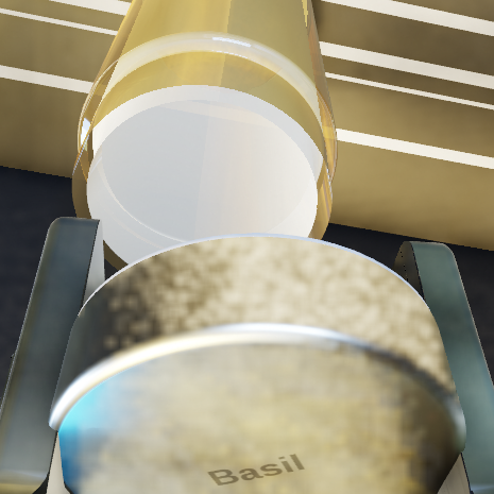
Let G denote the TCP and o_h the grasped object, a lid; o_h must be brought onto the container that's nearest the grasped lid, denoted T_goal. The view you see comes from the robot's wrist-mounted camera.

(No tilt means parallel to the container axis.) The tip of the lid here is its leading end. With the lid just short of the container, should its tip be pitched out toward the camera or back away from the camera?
Back away from the camera

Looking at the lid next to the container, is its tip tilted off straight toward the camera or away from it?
Its tip is tilted off toward the camera.

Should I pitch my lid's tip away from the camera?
Yes.

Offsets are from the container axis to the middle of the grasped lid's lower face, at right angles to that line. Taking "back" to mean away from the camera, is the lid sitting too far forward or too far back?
too far back

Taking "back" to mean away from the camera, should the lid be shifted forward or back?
forward

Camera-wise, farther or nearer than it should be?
Farther

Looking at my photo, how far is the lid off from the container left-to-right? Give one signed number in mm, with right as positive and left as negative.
+8 mm
